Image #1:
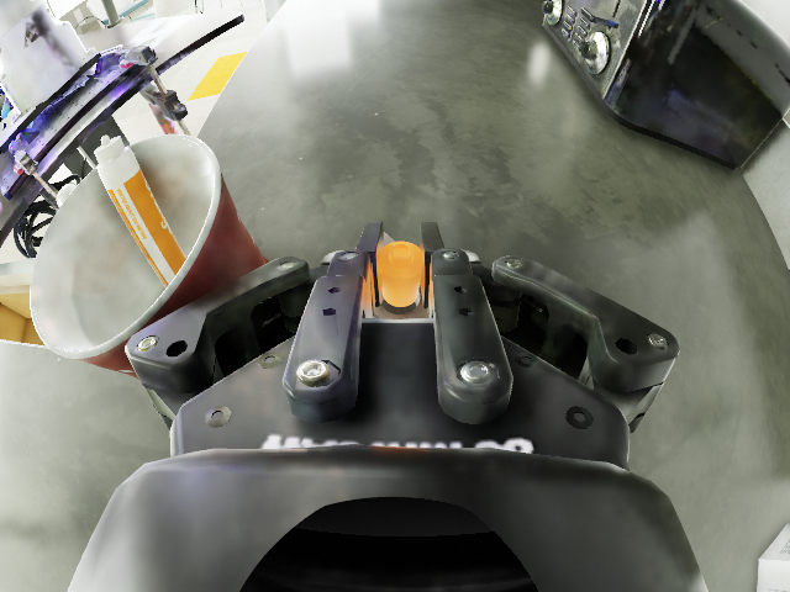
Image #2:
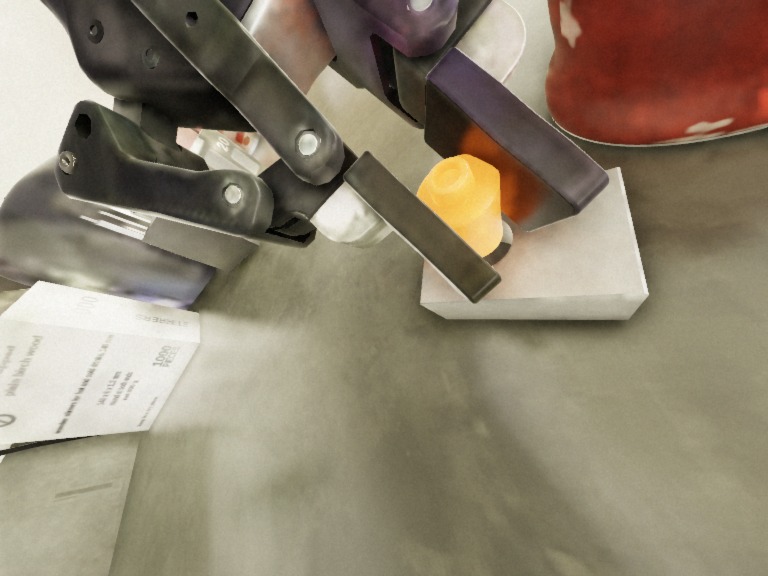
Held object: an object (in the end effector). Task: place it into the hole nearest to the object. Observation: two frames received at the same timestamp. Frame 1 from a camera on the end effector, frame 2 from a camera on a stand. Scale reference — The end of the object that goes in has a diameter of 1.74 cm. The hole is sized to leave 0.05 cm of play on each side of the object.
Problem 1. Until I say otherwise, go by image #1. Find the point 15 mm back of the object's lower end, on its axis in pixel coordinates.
(401, 271)
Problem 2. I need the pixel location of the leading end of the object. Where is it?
(400, 291)
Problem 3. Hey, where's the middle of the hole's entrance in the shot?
(399, 295)
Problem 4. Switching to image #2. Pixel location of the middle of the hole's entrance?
(479, 242)
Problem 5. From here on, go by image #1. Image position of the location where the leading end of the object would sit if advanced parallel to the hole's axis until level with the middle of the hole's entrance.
(399, 296)
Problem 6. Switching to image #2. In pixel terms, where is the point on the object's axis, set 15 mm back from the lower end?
(462, 209)
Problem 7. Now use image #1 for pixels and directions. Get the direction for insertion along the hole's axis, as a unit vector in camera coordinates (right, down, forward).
[-0.02, 0.41, 0.91]
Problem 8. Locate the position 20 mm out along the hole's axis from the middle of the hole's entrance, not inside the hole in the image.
(401, 274)
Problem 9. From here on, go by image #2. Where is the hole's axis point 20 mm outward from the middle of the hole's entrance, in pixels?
(456, 206)
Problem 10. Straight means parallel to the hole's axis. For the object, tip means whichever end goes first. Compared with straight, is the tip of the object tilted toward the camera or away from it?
The tip is tilted 7° away from the camera.
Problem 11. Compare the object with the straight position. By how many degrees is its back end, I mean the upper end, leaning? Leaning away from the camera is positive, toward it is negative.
-7°
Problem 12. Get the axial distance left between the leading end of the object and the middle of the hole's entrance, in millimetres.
4.8
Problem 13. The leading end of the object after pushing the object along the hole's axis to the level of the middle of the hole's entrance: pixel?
(478, 242)
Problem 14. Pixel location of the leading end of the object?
(474, 235)
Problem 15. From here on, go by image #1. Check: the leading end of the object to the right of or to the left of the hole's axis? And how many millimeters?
0.2 mm right
